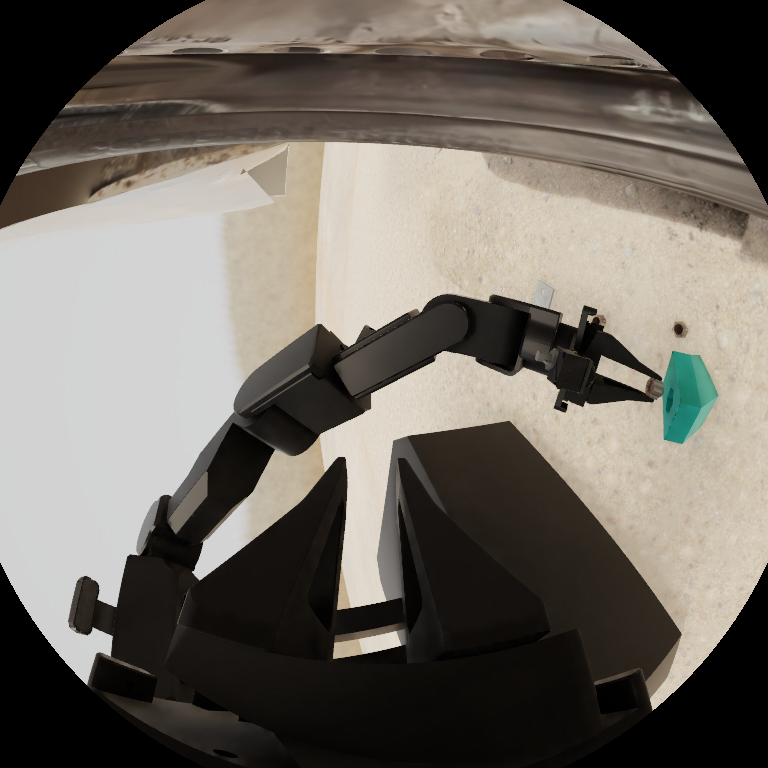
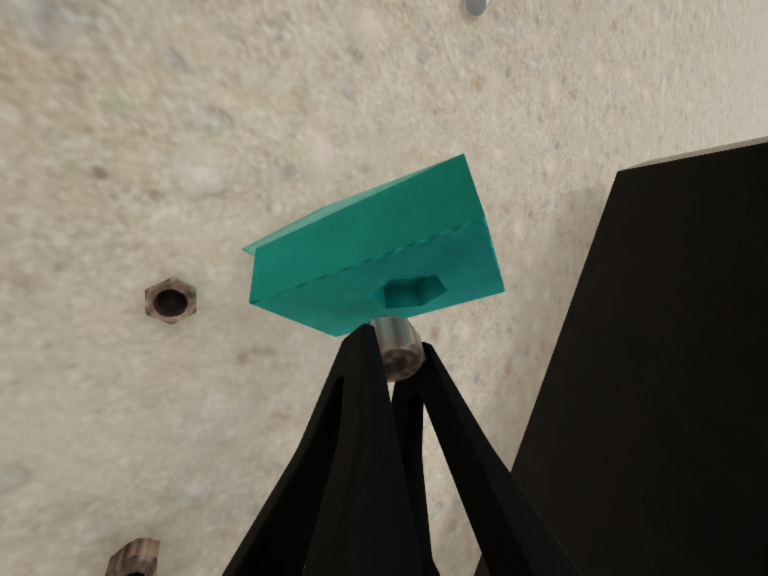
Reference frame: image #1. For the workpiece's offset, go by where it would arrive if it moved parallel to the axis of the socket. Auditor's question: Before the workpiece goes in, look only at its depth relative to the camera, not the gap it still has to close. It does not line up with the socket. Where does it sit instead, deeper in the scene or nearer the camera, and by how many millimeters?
Deeper in the scene, 6.1 mm

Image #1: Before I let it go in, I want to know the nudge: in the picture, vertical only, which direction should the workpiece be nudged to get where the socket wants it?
Down

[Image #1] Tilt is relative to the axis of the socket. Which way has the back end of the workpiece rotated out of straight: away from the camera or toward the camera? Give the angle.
Toward the camera, 19°

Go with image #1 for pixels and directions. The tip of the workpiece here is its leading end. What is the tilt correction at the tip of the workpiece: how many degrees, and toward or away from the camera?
19° toward the camera

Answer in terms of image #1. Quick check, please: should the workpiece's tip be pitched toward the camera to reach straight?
Yes

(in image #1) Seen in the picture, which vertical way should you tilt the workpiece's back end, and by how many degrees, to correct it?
Down, 6°

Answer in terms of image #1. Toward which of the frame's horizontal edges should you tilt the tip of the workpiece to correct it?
Toward the top edge

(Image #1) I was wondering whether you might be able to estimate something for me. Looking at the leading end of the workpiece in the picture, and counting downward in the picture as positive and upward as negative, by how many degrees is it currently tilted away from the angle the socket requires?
+6°
